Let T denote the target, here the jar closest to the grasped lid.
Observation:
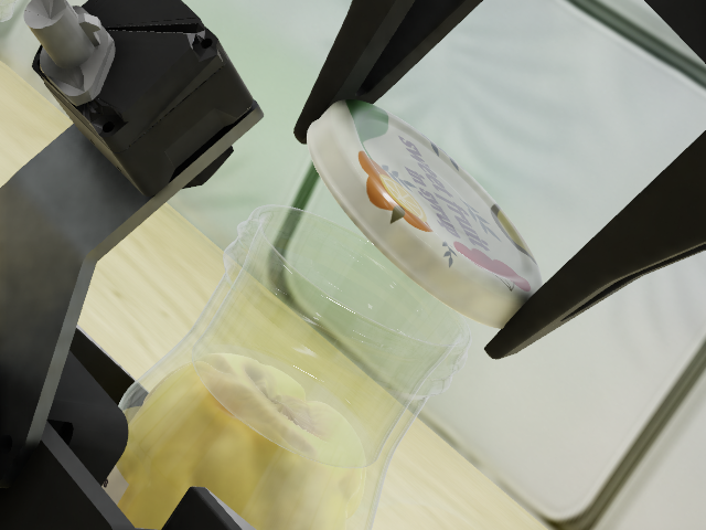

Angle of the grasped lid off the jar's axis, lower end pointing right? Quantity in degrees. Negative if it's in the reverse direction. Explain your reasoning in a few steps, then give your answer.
Lower end at (414, 224)
10 mm back along its center line: (447, 190)
If it were straight, that would be at (439, 184)
The difference has a component of 9.8 px right
At about 4.87 px/mm, that's 9.8 / 4.87 = 2.0 mm
Its tail end leans asin(2.0 / 10) = 12° that way, so its lower end points left
Answer: -12
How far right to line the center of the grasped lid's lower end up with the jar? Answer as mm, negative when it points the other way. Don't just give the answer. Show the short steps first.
Lower end at (414, 224), jar at (364, 273)
Gap along the axis ≈ 15.0 mm
Pushed straight on, it lands at (378, 283)
Its miss has a component of 16.9 px right
Scale that way ≈ 4.77 px/mm
Offset = 16.9 / 4.77 = 3.5 mm
Answer: -3.5
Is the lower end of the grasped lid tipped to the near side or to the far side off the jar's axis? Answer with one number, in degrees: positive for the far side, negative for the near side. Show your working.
If it were straight, the grasped lid would be seen about 76° from end-on
It's seen about 73° from end-on
Its tail end leans 76 - 73 = 3° to the near side, so its lower end points to the far side
Answer: 3
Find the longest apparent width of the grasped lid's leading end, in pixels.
288
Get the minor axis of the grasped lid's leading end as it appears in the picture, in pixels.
83
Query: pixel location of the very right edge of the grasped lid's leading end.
(519, 321)
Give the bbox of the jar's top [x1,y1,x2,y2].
[254, 201, 473, 349]
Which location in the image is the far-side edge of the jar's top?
(382, 244)
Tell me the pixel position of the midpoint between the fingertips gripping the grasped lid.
(400, 244)
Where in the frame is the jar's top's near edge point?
(343, 307)
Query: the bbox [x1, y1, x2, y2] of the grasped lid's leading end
[304, 122, 520, 330]
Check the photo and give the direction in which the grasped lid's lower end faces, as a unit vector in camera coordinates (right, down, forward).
[-0.65, 0.68, 0.33]
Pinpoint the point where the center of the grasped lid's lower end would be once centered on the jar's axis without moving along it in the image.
(400, 214)
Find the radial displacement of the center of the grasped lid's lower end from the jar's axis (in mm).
3.6
